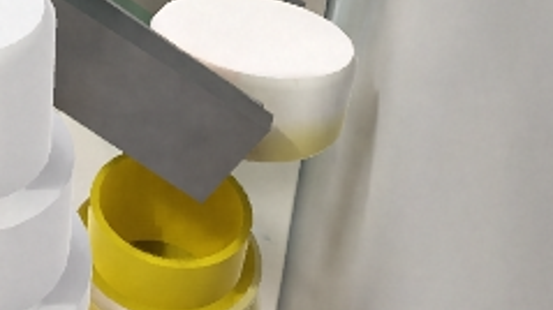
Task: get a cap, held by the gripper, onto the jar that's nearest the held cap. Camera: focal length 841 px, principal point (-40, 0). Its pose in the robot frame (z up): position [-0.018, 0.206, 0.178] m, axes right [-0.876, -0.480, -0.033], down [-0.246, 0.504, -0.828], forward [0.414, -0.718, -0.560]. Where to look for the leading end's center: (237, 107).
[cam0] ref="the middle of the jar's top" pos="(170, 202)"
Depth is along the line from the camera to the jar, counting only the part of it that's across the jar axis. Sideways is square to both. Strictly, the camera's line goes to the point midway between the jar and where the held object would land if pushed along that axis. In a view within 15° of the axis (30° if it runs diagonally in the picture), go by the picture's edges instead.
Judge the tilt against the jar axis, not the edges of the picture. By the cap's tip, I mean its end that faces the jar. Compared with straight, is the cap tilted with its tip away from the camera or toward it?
It's tilted with its tip toward the camera.

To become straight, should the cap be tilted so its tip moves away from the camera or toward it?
It should be tilted so its tip moves away from the camera.

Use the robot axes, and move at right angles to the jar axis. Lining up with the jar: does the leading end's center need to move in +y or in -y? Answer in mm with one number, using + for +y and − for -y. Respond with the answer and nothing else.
12.2

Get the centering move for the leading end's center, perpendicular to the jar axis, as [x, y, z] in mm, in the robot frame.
[5.9, 12.2, 0.0]

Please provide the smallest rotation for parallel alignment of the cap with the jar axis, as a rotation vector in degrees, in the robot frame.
[-10, -1, 0]

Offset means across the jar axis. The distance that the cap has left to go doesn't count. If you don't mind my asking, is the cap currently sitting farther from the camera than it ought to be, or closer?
farther

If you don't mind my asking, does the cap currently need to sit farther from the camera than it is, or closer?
closer

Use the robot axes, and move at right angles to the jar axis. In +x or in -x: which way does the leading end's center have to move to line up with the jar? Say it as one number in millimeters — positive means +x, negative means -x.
5.9

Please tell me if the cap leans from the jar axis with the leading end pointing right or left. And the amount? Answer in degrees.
1° left

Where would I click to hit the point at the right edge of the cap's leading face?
(341, 129)

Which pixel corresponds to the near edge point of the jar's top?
(157, 264)

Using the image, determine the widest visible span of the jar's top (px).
165

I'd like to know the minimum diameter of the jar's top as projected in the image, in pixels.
117

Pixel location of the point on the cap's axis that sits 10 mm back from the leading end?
(248, 53)

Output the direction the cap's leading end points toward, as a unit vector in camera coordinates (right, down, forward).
[-0.04, 0.91, 0.42]

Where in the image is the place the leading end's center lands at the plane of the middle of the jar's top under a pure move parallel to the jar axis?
(225, 166)

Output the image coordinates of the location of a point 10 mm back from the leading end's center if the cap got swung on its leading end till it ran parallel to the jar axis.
(246, 58)
